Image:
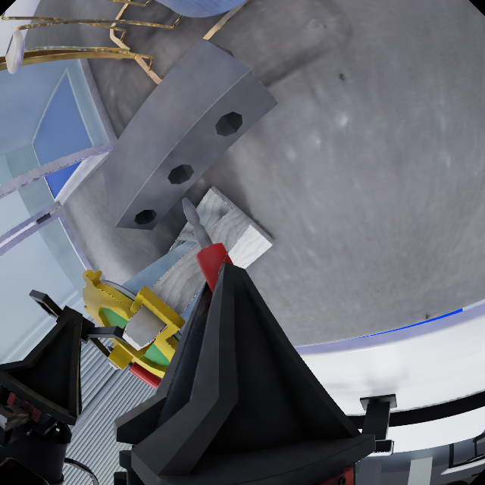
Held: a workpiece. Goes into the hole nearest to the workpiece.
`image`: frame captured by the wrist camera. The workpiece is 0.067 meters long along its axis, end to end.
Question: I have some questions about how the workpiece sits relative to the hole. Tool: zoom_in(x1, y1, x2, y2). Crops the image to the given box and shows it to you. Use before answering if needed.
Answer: zoom_in(80, 140, 270, 330)
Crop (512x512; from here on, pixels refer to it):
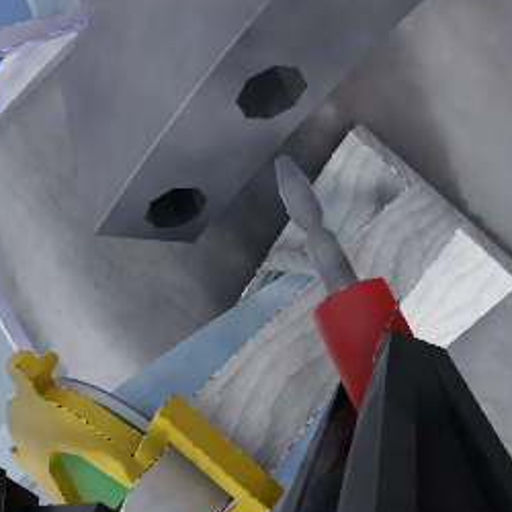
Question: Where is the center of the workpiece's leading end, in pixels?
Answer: [280, 158]
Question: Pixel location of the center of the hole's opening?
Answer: [272, 93]
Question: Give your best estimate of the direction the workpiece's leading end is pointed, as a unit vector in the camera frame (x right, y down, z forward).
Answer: [-0.47, -0.83, 0.29]
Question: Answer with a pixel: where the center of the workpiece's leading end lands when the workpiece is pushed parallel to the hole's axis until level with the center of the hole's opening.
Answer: [250, 94]
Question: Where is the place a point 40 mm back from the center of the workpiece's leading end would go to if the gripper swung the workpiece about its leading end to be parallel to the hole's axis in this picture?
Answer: [369, 337]
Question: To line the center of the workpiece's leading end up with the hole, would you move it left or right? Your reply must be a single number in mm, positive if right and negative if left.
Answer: 4.2
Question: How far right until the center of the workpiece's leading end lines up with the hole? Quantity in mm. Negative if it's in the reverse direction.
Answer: 4.2
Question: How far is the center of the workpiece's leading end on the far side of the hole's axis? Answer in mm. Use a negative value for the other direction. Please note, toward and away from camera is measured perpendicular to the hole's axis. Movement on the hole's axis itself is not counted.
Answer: -2.7
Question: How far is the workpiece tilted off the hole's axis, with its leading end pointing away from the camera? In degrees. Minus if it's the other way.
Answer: -1
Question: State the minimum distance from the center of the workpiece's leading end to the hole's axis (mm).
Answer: 5.0 mm
